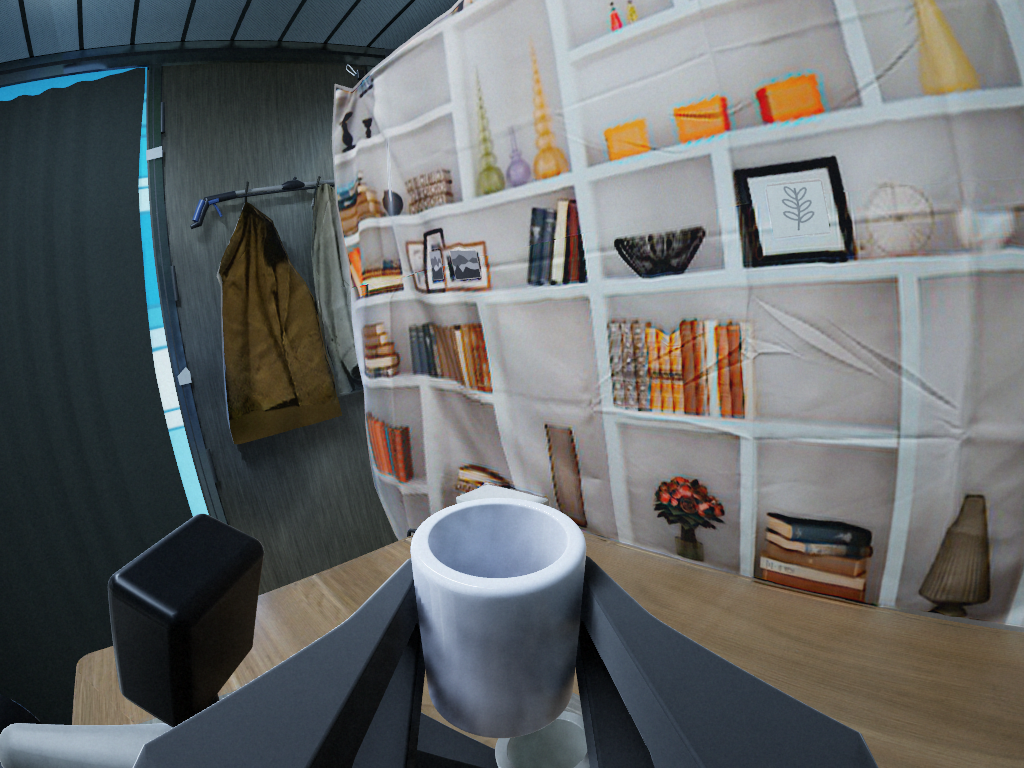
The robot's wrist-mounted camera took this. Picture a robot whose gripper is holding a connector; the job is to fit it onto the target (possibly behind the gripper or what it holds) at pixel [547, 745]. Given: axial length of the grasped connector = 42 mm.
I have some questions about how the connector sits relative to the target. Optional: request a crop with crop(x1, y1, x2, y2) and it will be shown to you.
crop(310, 428, 650, 768)
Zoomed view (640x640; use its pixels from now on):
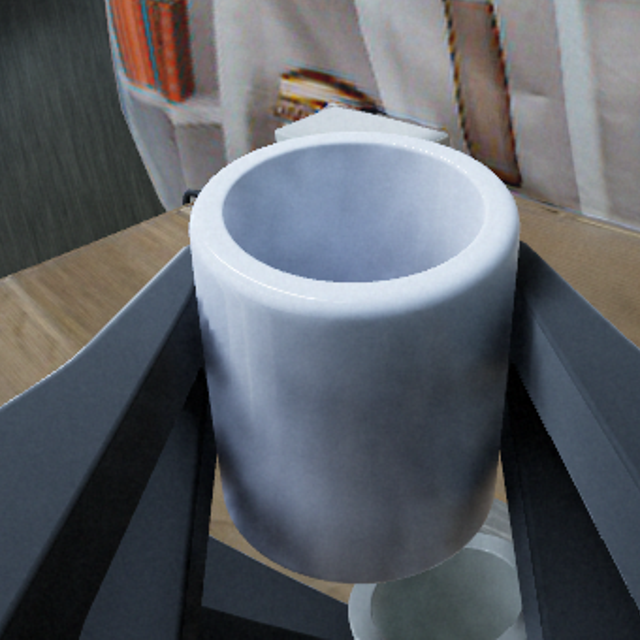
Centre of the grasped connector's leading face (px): (358, 483)
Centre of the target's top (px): (447, 597)
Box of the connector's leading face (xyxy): [223, 394, 494, 587]
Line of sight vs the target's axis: 41°
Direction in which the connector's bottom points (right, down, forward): [0.00, 0.96, 0.27]
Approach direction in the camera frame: [0.15, 0.97, 0.16]
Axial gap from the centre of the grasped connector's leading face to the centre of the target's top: 19.0 mm
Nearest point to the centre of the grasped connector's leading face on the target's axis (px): (428, 499)
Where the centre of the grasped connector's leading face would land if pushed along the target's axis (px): (382, 580)
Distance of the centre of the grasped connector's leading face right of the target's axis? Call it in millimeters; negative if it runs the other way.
-7.8
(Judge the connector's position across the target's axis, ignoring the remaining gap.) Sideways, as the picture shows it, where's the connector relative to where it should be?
Too far left
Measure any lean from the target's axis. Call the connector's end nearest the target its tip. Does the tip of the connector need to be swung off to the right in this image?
Yes.
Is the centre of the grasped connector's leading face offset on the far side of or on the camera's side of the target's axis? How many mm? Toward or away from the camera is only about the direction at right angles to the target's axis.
Far side, 5.5 mm
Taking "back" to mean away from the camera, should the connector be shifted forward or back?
forward
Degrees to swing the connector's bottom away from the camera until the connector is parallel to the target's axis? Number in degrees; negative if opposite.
-7
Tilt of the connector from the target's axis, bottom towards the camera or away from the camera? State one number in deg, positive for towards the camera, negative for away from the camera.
-7
